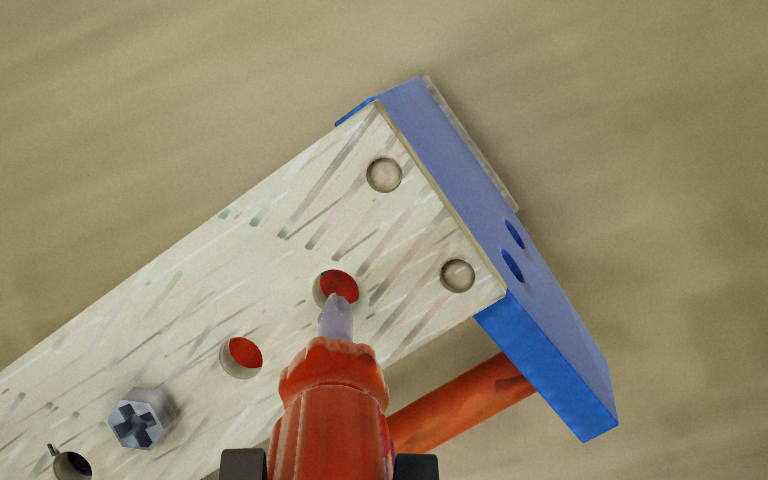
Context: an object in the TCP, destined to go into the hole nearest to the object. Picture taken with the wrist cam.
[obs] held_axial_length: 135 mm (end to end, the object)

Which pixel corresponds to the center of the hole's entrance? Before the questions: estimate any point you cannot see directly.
[335, 292]

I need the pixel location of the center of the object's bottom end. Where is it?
[335, 300]

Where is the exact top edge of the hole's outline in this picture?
[334, 269]

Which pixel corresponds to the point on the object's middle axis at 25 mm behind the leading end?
[335, 332]

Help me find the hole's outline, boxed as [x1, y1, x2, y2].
[312, 269, 358, 314]

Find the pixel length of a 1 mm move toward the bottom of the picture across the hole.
3.1

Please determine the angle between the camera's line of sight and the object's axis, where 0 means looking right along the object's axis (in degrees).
21 deg

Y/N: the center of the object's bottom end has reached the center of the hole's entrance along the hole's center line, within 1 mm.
no

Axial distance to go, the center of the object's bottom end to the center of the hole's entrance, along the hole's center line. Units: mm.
8.7 mm

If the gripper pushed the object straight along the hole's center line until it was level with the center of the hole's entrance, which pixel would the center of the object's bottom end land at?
[342, 291]

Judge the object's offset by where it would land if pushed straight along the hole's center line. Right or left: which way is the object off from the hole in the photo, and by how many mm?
Right, 2.2 mm

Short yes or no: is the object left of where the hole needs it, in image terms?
No

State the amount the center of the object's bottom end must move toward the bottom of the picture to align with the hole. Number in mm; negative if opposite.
0.5

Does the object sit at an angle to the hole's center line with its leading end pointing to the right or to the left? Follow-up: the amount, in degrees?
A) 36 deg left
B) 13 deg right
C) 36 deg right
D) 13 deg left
D

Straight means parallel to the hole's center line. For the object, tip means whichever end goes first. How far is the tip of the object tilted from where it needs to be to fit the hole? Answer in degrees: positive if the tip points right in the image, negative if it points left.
-13°

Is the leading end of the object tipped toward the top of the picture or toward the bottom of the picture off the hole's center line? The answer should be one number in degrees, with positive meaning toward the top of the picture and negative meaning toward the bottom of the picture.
2
